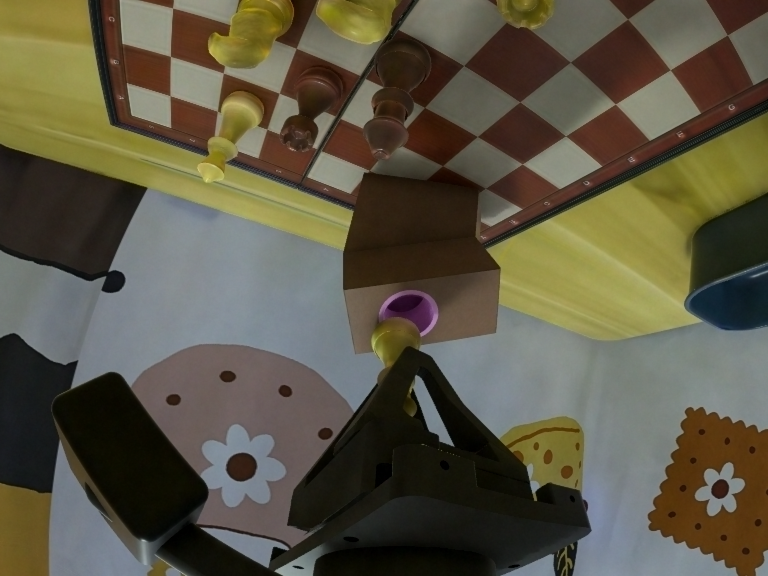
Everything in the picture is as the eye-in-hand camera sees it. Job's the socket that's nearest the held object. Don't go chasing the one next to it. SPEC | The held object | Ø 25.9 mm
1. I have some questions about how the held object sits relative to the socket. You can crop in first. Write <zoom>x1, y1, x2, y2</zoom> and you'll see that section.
<zoom>320, 270, 470, 420</zoom>
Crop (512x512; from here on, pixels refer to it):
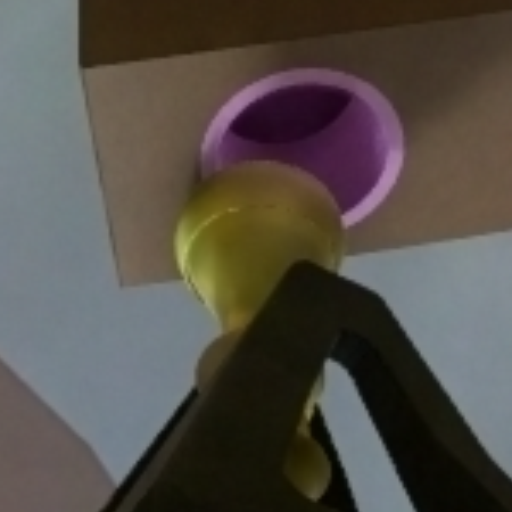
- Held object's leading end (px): (260, 223)
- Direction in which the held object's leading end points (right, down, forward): [0.03, -0.51, 0.86]
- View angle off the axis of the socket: 35.1°
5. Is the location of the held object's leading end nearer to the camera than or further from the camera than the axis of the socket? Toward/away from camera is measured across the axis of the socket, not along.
Further
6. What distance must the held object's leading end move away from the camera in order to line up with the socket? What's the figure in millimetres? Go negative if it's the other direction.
-8.0
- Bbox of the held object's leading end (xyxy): [179, 157, 340, 284]
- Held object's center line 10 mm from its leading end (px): (260, 264)
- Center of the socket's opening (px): (303, 158)
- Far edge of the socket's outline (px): (317, 224)
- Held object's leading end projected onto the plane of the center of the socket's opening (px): (258, 212)
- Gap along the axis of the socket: 2.9 mm
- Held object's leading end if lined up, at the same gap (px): (306, 168)
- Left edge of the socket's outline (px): (218, 178)
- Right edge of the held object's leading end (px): (340, 210)
